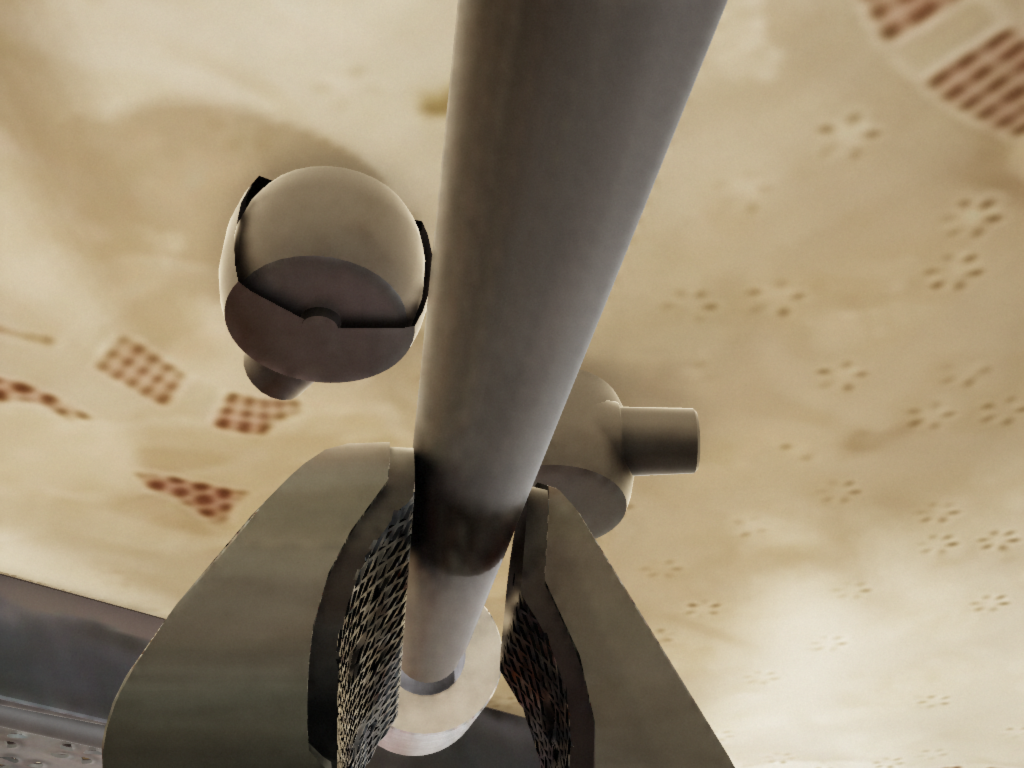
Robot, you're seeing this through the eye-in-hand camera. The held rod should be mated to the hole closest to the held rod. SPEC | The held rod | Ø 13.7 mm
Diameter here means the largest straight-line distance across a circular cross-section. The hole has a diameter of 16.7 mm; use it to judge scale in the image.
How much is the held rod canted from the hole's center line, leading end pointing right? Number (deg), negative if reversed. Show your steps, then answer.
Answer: Leading end at [428, 649]
50 mm back along its center line: [443, 587]
If it were straight, that would be at [448, 590]
The difference has a component of 4.8 px left
At about 6.47 px/mm, that's 4.8 / 6.47 = 0.7 mm
Its rear end leans asin(0.7 / 50) = 1° that way, so its leading end points right
Final answer: 1

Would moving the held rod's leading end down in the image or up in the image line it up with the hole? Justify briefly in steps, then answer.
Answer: Leading end at [428, 649], hole at [425, 654]
Gap along the axis ≈ 19.7 mm
Pushed straight in, it lands at [422, 666]
Its miss has a component of 12.3 px down in the image
Scale that way ≈ 4.85 px/mm
Offset = 12.3 / 4.85 = 2.5 mm
Final answer: Up

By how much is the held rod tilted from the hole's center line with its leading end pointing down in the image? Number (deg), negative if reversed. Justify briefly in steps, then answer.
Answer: Leading end at [428, 649]
50 mm back along its center line: [443, 587]
If it were straight, that would be at [448, 590]
The difference has a component of 3.0 px up in the image
At about 6.4 px/mm, that's 3.0 / 6.4 = 0.5 mm
Its rear end leans asin(0.5 / 50) = 1° that way, so its leading end points down in the image
Final answer: 1

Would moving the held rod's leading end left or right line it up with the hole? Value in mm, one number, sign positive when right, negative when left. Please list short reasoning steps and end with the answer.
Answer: Leading end at [428, 649], hole at [425, 654]
Gap along the axis ≈ 19.7 mm
Pushed straight in, it lands at [422, 666]
Its miss has a component of 3.2 px left
Scale that way ≈ 4.79 px/mm
Offset = 3.2 / 4.79 = 0.7 mm
Final answer: 0.7

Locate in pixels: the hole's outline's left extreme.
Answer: [385, 653]

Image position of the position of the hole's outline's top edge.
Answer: [426, 614]

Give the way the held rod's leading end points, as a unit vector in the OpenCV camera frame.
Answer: [-0.11, 0.40, 0.91]

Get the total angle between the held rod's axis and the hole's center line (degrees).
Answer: 1
